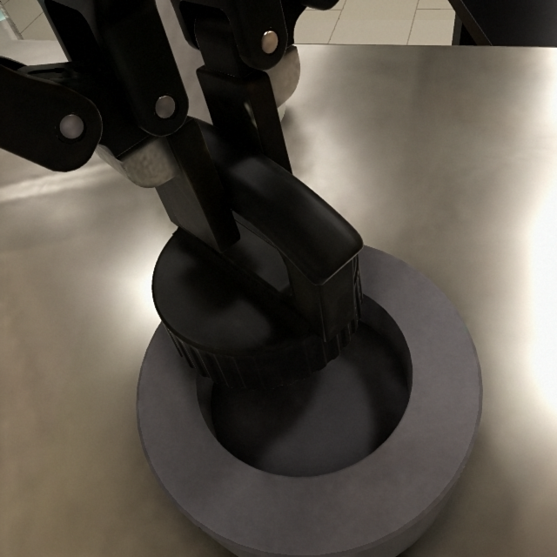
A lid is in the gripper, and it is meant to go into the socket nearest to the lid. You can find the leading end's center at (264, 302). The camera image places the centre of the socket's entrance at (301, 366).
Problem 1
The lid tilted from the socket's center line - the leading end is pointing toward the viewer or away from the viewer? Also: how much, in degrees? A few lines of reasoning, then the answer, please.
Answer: If it were straight, the lid would be seen about 35° from end-on
It's seen about 37° from end-on
Its upper end leans 37 - 35 = 2° away from the viewer, so its leading end points toward the viewer
So: Toward, 2°

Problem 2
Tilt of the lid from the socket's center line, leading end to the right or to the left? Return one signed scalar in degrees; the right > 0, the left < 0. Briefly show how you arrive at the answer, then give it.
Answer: Leading end at (264, 302)
50 mm back along its center line: (234, 199)
If it were straight, that would be at (234, 202)
The difference has a component of 0.1 px to the right
At about 3.59 px/mm, that's 0.1 / 3.59 = 0.0 mm
Its upper end leans asin(0.0 / 50) = 0° that way
So: 0

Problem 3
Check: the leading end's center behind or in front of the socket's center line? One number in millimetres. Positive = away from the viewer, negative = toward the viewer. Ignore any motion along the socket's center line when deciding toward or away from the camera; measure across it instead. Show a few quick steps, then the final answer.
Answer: Leading end at (264, 302), socket at (301, 366)
Gap along the axis ≈ 1.9 mm
Pushed straight in, it lands at (265, 305)
Its miss has a component of 68.6 px away from the viewer
Scale that way ≈ 2.5 px/mm
Offset = 68.6 / 2.5 = 27.4 mm
So: 27.4

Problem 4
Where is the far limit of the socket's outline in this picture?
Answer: (277, 283)

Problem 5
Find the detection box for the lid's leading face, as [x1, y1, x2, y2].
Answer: [170, 231, 362, 390]

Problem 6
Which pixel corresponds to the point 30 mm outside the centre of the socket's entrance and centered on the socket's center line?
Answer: (289, 317)

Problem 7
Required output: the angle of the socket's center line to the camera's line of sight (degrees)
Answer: 27°

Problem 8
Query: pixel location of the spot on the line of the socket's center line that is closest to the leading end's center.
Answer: (300, 363)
